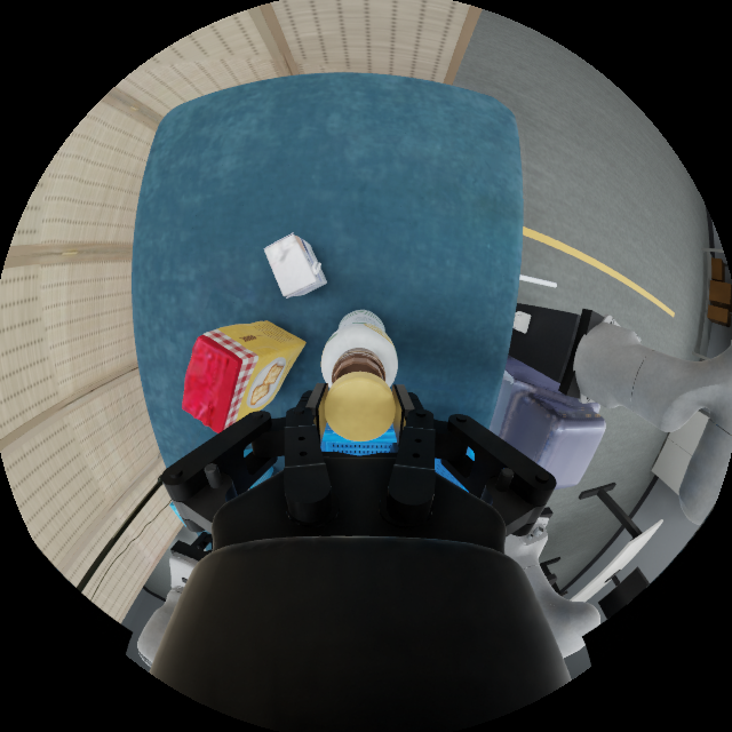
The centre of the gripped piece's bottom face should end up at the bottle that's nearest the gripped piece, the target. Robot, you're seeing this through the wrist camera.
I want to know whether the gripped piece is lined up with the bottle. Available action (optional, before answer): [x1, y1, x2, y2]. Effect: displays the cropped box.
[300, 340, 420, 460]
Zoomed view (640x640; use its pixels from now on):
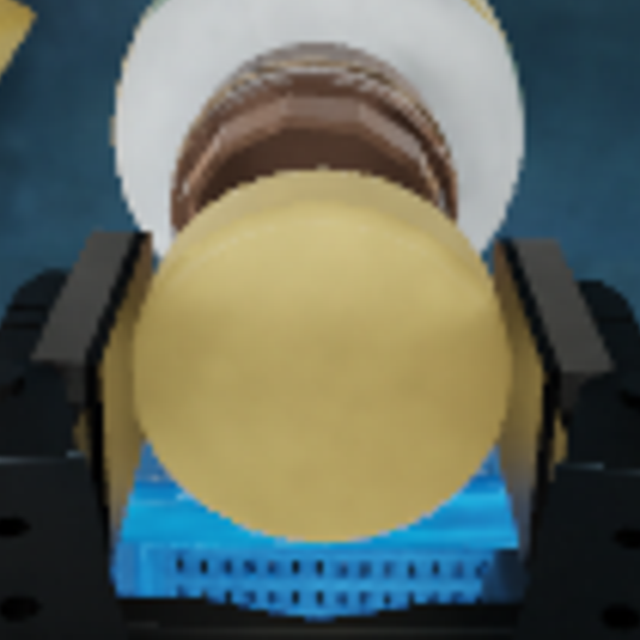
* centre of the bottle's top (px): [311, 247]
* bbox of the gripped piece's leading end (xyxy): [146, 166, 499, 484]
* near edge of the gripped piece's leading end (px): [330, 165]
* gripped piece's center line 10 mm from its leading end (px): [320, 373]
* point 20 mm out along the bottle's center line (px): [308, 313]
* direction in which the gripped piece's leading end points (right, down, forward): [0.00, -0.30, 0.96]
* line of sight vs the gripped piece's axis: 25°
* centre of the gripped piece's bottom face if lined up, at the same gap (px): [308, 308]
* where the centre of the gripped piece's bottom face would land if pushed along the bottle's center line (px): [324, 270]
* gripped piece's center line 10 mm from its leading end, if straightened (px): [321, 373]
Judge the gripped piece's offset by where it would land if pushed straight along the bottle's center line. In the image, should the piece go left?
Yes
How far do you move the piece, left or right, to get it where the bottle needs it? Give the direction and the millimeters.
1.7 mm left
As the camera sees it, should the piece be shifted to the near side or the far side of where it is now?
the near side
